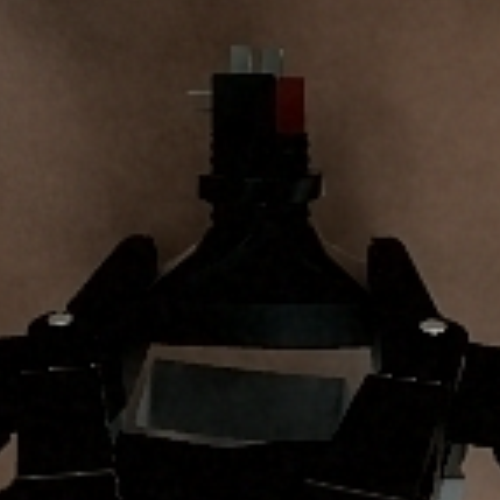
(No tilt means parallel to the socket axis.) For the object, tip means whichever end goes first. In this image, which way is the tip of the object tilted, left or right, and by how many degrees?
Right, 8 degrees
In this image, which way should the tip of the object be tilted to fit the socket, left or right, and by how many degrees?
Left, 8 degrees
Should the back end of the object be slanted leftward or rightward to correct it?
It should be slanted rightward.
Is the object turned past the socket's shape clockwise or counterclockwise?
clockwise
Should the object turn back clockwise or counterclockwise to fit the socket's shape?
counterclockwise
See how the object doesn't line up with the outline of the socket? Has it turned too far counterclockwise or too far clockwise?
clockwise
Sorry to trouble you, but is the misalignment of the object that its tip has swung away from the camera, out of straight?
No
